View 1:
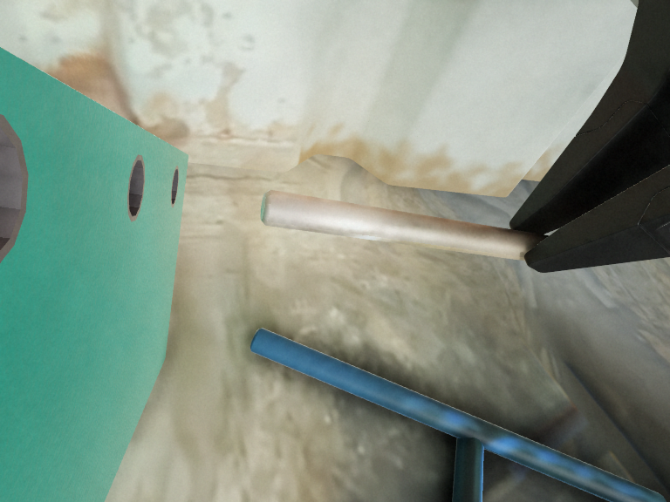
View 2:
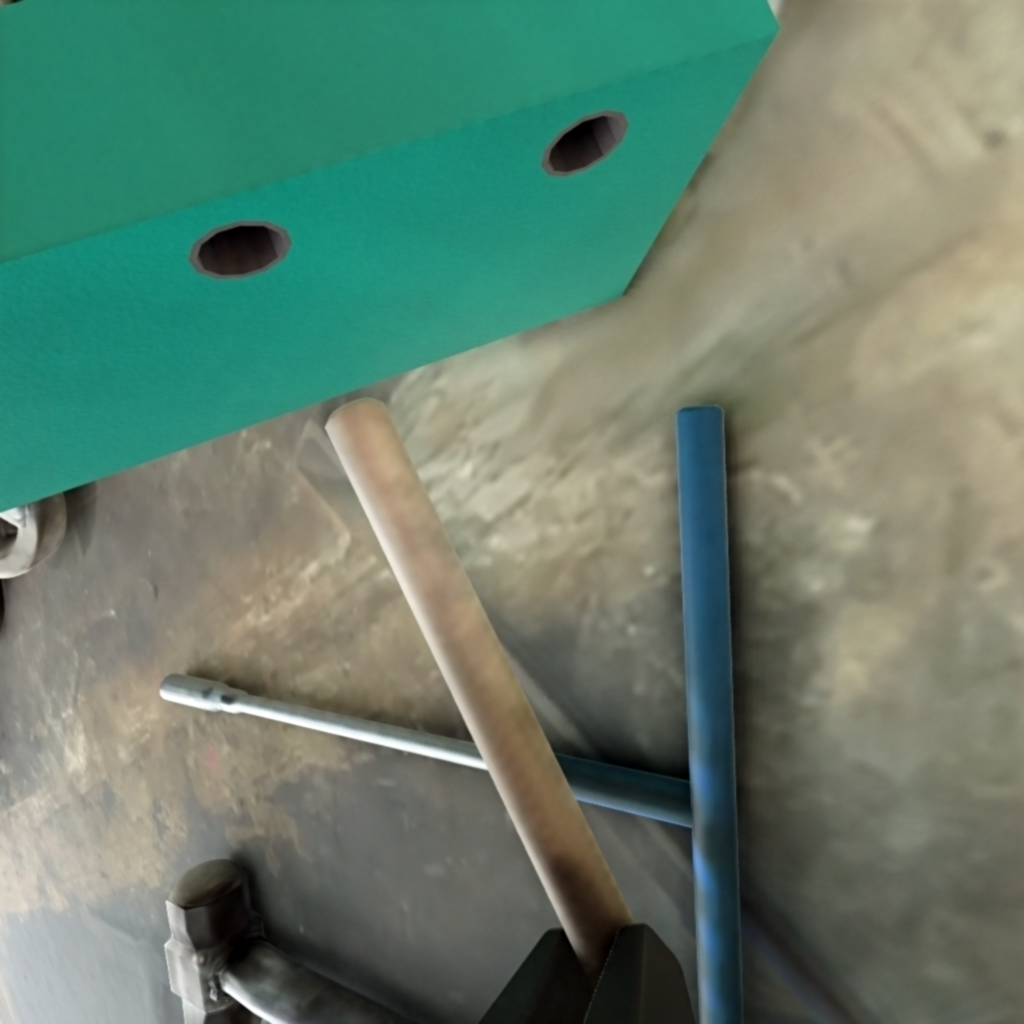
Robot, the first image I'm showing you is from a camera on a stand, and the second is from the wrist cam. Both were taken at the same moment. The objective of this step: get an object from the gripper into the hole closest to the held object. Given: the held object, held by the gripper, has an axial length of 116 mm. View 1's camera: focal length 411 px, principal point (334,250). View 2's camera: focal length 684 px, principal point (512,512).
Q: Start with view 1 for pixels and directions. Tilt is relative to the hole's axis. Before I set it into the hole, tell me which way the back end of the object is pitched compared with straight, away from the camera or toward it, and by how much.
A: Away from the camera by 4°
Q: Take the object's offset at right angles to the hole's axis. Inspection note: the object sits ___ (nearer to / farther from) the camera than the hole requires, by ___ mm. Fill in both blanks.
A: Farther from, 7 mm
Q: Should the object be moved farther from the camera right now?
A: No
